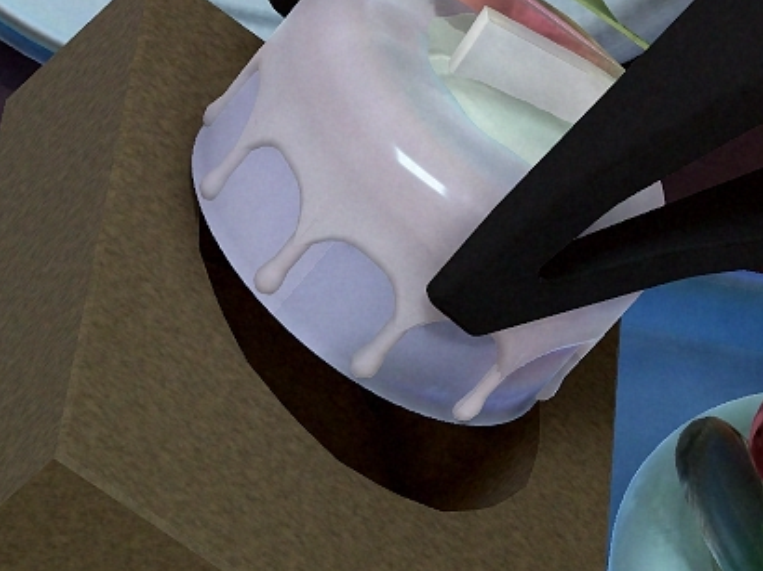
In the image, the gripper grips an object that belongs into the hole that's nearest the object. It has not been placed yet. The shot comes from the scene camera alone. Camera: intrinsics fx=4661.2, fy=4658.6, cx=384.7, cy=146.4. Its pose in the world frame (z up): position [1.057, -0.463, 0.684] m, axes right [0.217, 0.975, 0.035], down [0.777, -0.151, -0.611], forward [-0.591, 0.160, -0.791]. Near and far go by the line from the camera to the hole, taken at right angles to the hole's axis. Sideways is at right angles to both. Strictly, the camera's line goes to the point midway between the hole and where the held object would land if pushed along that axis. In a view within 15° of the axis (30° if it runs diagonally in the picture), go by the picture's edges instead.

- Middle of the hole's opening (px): [373, 320]
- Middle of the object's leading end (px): [370, 262]
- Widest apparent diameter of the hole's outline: 449 px
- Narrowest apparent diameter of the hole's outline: 236 px
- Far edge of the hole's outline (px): [460, 245]
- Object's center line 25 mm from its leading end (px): [466, 151]
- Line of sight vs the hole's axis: 58°
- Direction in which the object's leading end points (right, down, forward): [-0.58, 0.68, 0.46]
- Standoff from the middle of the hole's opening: 4.9 mm
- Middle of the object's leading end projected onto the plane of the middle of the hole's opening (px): [350, 279]
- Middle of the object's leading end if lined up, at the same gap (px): [393, 303]
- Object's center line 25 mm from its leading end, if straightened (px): [478, 170]

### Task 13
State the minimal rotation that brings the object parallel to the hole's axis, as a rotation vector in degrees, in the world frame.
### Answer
[-3, 6, -5]

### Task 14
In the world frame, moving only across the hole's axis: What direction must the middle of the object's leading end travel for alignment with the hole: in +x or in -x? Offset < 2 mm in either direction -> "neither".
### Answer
+x

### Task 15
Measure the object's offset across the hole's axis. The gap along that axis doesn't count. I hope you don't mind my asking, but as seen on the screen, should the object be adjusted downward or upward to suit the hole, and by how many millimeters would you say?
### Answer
Downward, 7.0 mm

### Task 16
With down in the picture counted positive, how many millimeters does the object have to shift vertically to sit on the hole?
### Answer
7.0 mm

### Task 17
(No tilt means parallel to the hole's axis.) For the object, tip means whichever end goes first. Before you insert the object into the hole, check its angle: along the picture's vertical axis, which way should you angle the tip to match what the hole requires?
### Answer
Up

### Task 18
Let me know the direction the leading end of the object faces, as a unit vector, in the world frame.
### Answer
[0.13, -0.59, -0.80]
